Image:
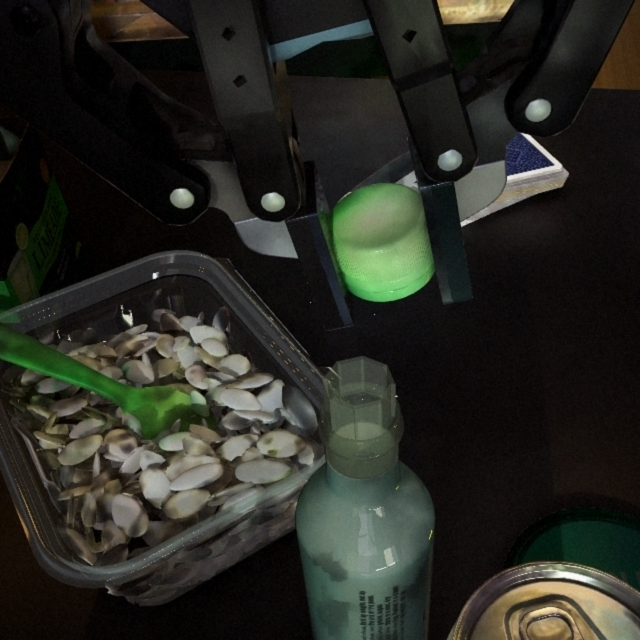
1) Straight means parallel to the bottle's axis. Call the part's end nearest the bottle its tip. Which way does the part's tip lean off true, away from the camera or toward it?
Away

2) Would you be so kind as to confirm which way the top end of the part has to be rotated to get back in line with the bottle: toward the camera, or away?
Away

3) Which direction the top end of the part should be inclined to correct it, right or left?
It should be inclined to the right.

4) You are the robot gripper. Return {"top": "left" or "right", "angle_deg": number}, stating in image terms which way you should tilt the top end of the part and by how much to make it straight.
{"top": "right", "angle_deg": 10.3}

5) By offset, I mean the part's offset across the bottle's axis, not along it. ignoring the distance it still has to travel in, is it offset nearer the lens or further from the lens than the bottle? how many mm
further from the lens, 7 mm

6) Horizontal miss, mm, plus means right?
9 mm

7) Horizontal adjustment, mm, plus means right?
-9 mm

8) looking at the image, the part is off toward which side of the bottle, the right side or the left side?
the right side
